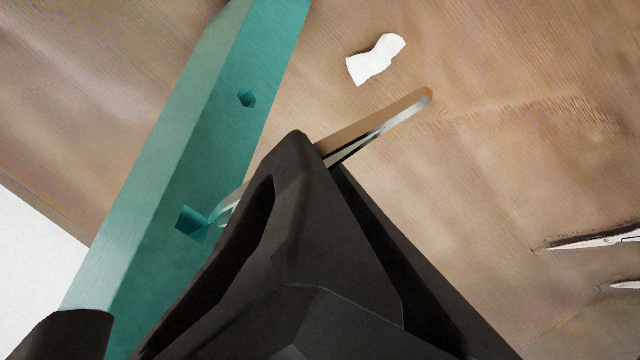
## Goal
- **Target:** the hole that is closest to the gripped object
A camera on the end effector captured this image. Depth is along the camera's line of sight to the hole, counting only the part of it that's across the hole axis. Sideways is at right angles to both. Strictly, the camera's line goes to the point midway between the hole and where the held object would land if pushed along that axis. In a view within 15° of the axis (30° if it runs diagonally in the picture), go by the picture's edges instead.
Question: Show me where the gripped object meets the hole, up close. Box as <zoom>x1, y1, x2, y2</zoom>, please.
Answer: <zoom>160, 190, 270, 300</zoom>
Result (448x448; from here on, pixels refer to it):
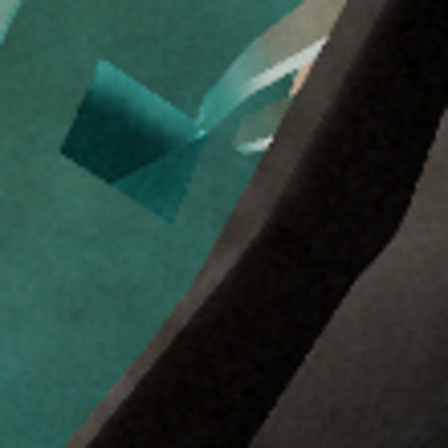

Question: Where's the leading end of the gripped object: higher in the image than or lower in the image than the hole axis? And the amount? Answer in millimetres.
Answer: 2.0 mm lower
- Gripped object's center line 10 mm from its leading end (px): (301, 79)
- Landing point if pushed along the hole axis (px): (147, 166)
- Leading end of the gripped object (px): (225, 125)

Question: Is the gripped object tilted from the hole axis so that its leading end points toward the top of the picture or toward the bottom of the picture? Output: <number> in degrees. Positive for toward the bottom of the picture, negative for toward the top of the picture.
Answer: 2
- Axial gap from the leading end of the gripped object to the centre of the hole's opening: 10.1 mm
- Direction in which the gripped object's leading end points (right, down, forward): [-0.63, 0.35, 0.69]

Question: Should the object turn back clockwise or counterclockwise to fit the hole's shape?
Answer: clockwise

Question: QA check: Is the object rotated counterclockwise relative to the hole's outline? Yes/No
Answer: Yes

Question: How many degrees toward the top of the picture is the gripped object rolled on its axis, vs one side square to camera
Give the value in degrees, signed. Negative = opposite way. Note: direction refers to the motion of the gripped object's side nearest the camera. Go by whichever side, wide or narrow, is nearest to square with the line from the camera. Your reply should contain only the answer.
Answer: -36
